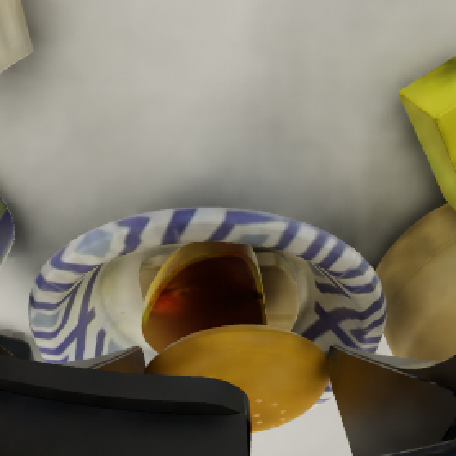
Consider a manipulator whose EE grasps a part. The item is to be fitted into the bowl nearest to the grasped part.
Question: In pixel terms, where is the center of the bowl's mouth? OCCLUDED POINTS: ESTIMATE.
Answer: (208, 360)

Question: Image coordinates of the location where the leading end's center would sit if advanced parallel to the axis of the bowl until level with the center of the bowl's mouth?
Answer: (233, 357)

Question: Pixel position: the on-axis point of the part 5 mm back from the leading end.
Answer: (235, 383)

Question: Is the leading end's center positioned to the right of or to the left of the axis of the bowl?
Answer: Right

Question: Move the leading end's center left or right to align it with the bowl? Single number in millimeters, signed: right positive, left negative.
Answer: -10

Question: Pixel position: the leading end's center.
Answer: (234, 373)

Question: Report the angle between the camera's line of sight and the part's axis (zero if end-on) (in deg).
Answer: 58°

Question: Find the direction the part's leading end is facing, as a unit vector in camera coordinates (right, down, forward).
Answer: [-0.11, -0.43, 0.90]

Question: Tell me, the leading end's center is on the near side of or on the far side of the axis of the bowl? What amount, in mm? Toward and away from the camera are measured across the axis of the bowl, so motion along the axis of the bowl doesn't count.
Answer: Near side, 1 mm

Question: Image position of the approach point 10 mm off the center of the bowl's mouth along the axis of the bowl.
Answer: (209, 380)

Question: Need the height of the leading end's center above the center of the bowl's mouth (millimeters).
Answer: 8 mm

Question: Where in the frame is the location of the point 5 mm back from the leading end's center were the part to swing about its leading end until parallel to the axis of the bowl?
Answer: (235, 383)

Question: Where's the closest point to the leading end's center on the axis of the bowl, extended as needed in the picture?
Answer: (209, 375)
